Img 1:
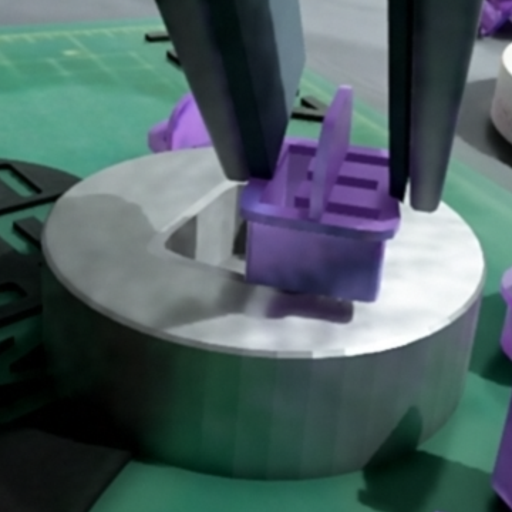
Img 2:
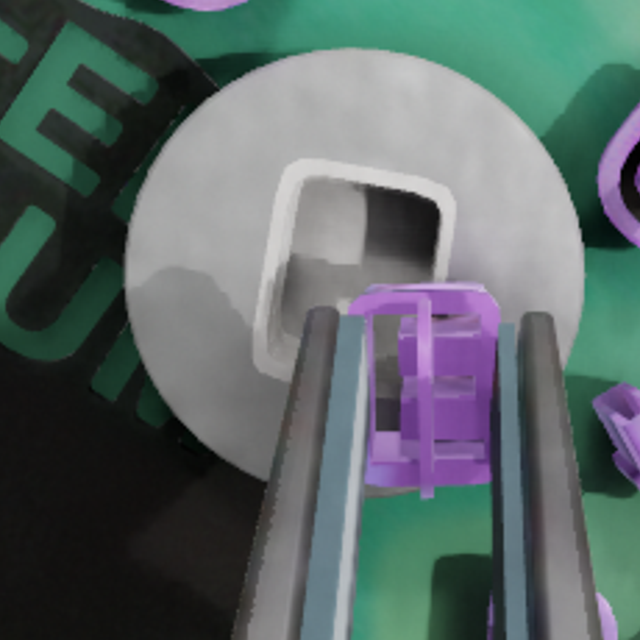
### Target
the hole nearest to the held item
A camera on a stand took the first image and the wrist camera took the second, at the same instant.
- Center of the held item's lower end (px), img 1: [323, 252]
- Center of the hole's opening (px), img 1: [266, 229]
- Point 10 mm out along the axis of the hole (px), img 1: [271, 171]
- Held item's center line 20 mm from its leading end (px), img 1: [336, 122]
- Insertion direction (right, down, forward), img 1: [-0.08, 0.91, 0.41]
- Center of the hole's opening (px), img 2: [355, 280]
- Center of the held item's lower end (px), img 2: [428, 362]
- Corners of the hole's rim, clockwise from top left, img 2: [292, 170], [450, 198], [415, 388], [260, 361]
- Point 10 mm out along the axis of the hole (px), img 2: [349, 297]
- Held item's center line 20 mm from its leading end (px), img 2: [425, 414]
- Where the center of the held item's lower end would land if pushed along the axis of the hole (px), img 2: [428, 354]
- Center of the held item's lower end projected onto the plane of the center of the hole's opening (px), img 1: [320, 275]
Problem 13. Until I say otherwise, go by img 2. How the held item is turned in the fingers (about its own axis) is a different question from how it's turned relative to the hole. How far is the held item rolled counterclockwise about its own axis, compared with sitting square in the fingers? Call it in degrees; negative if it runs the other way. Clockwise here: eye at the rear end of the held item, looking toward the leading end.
3
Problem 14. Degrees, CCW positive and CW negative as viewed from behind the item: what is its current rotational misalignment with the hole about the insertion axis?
11°
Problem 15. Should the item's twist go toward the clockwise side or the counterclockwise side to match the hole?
clockwise
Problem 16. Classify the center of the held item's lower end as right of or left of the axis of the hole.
Right
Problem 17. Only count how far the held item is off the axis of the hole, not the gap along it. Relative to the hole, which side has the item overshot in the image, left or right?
Right
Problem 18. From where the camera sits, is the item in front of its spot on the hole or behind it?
behind
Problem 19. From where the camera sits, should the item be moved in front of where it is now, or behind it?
in front
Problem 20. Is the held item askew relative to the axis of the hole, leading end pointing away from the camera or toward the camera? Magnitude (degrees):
Toward, 1 degree
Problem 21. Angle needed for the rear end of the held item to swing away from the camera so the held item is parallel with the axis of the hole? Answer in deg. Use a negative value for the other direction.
-1
